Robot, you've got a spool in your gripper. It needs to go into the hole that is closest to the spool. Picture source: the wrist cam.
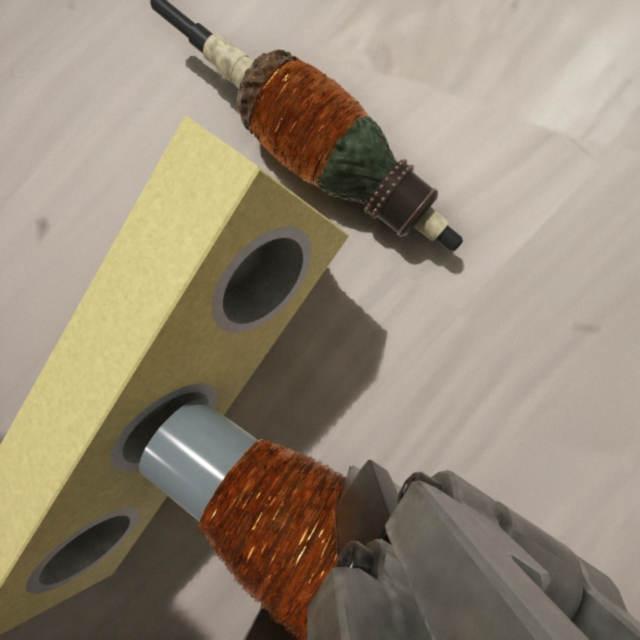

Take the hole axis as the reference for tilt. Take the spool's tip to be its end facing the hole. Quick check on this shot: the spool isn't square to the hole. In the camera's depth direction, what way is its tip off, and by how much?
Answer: Toward the camera, 3.8°
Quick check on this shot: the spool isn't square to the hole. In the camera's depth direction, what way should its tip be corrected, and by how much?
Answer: Away from the camera, 3.8°
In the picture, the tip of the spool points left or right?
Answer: left
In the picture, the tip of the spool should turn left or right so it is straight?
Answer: right
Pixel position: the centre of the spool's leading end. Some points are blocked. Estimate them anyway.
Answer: (174, 436)
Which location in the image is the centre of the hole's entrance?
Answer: (168, 427)
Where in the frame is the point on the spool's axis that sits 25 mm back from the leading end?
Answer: (243, 489)
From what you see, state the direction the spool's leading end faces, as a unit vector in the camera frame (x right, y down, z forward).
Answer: [-0.83, -0.50, 0.24]
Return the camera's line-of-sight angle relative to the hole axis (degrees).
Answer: 63.2
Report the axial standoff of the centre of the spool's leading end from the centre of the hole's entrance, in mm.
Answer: 3.7
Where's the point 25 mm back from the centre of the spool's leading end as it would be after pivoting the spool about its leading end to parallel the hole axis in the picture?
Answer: (227, 504)
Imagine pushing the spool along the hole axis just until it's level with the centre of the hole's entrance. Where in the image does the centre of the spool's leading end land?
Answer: (167, 427)
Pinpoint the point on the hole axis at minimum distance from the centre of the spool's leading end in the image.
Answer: (175, 436)
